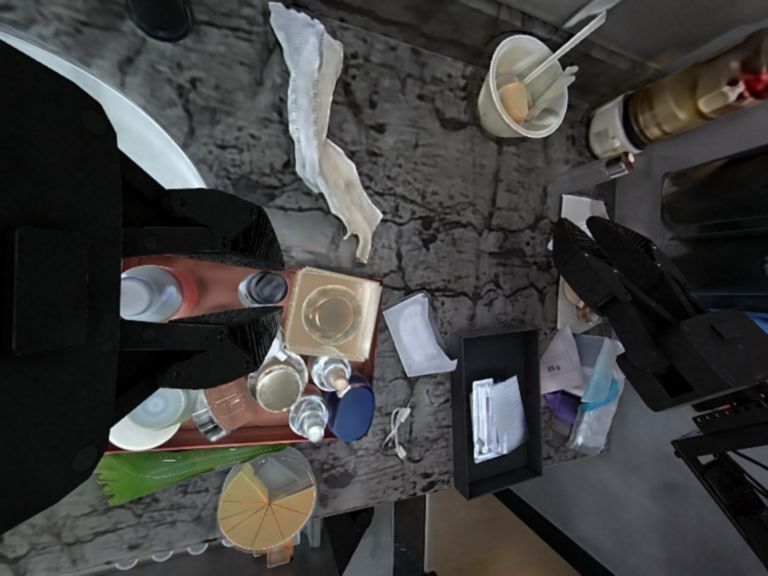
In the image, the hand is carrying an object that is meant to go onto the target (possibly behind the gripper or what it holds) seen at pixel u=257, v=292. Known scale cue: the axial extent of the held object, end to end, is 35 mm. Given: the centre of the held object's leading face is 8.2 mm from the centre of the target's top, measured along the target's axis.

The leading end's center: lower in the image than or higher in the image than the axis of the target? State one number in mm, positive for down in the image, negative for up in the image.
-4

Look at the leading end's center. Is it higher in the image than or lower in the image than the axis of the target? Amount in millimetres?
higher, 4 mm

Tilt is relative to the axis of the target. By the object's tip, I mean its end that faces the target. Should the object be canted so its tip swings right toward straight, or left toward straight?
Right

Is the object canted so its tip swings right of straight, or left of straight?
Left

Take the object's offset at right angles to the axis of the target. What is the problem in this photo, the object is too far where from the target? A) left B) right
B

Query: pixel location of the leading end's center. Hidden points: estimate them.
[261, 287]

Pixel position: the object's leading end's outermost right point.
[278, 287]

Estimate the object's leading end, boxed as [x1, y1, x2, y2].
[244, 271, 278, 303]

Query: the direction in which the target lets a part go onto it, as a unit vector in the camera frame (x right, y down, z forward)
[-0.35, -0.01, 0.94]

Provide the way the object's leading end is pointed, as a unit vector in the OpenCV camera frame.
[-0.50, -0.02, 0.87]

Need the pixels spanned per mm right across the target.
1.6

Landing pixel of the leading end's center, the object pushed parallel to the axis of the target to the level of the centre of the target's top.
[262, 287]

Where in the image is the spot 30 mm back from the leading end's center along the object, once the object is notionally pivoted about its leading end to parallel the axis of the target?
[261, 287]

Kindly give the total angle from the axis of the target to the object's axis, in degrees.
9 deg
